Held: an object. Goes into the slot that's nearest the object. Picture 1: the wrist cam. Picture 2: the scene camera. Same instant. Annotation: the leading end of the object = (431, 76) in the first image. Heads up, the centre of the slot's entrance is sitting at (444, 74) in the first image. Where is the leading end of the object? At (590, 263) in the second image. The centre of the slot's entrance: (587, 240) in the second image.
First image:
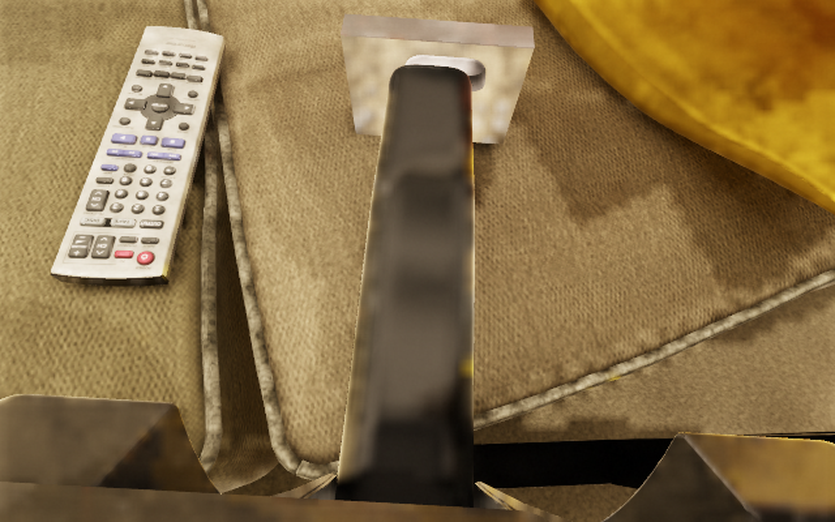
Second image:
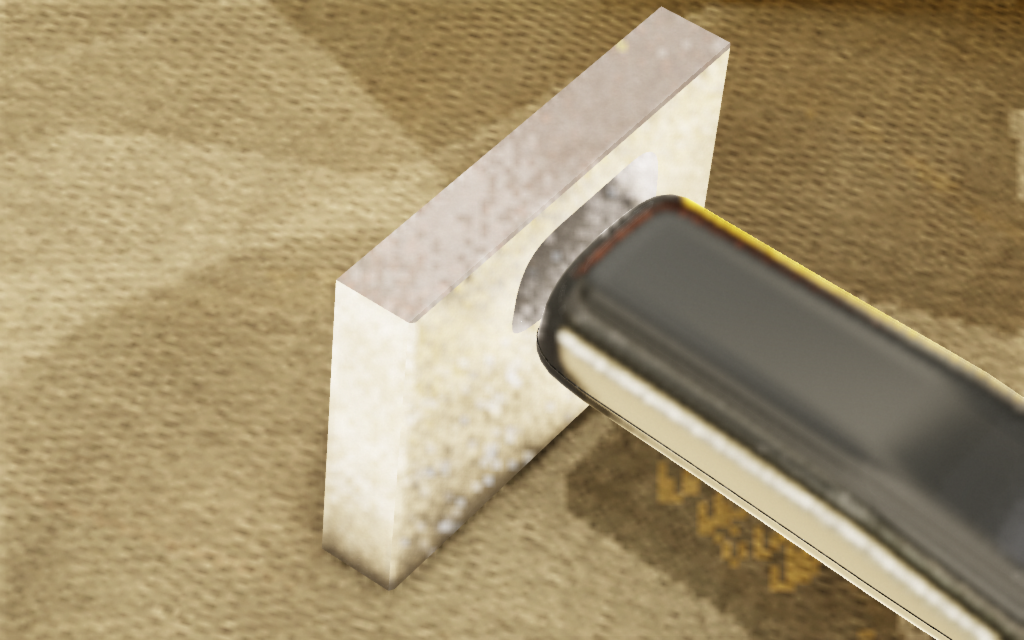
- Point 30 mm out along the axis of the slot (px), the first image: (442, 117)
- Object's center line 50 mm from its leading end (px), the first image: (425, 157)
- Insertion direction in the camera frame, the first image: [0.06, -0.91, 0.42]
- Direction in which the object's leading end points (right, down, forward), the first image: [0.06, -0.93, 0.35]
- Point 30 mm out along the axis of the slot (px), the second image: (726, 318)
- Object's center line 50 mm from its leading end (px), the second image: (825, 412)
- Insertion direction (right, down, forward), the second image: [-0.80, -0.47, 0.38]
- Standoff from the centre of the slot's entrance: 5.4 mm
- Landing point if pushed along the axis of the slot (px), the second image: (566, 249)
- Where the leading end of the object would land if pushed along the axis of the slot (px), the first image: (431, 69)
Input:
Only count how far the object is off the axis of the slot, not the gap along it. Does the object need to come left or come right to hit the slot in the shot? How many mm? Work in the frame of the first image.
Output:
Right, 7.0 mm
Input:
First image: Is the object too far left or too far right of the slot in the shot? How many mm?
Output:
Left, 7.0 mm
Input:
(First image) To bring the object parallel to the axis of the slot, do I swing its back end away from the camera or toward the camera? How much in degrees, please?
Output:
Toward, 4.3°
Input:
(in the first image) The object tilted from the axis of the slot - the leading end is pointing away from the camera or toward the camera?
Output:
Toward
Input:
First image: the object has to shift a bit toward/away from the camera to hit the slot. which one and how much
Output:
away, 3.2 mm
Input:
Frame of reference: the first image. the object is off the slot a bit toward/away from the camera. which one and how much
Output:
toward, 3.2 mm
